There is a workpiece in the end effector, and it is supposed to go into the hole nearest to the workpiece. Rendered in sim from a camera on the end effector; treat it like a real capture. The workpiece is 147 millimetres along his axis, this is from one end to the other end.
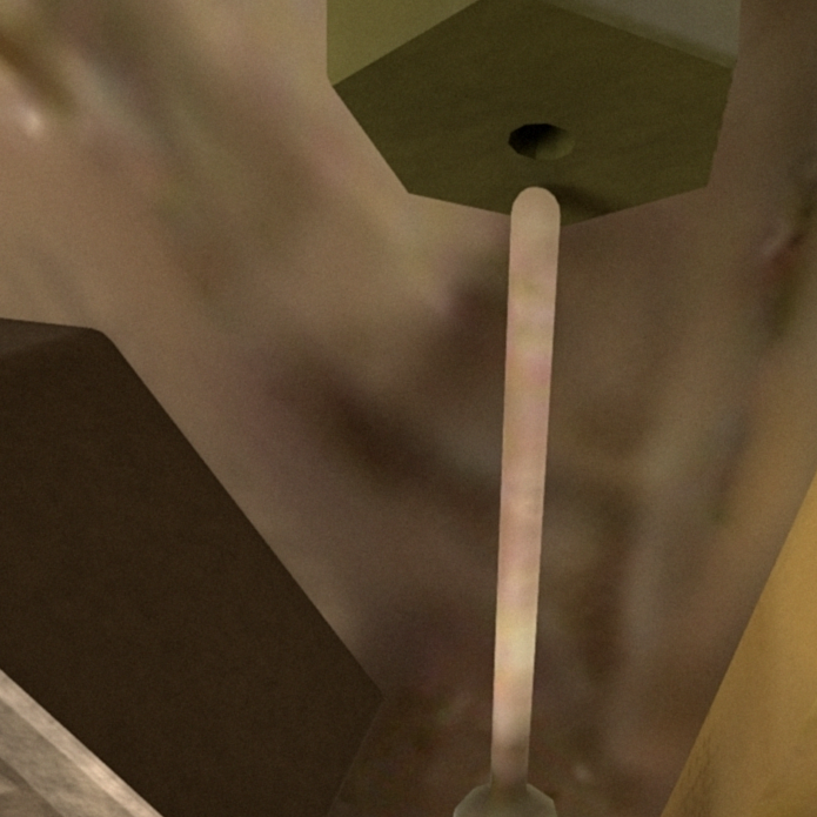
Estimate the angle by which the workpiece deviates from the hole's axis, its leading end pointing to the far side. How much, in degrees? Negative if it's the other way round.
-14
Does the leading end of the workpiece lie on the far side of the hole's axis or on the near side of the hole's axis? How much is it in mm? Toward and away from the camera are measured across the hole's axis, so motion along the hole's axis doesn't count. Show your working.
Leading end at [537, 187], hole at [541, 142]
Gap along the axis ≈ 0.5 mm
Pushed straight in, it lands at [537, 180]
Its miss has a component of 38.1 px to the far side
Scale that way ≈ 6.82 px/mm
Offset = 38.1 / 6.82 = 5.6 mm
Answer: 5.6 mm to the far side
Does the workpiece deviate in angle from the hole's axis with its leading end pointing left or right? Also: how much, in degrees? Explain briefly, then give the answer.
Leading end at [537, 187]
50 mm back along its center line: [510, 724]
If it were straight, that would be at [521, 787]
The difference has a component of 13.3 px left
At about 10.37 px/mm, that's 13.3 / 10.37 = 1.3 mm
Its tail end leans asin(1.3 / 50) = 1° that way, so its leading end points right
Answer: 1° right
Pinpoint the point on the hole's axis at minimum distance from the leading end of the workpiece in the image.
[541, 150]
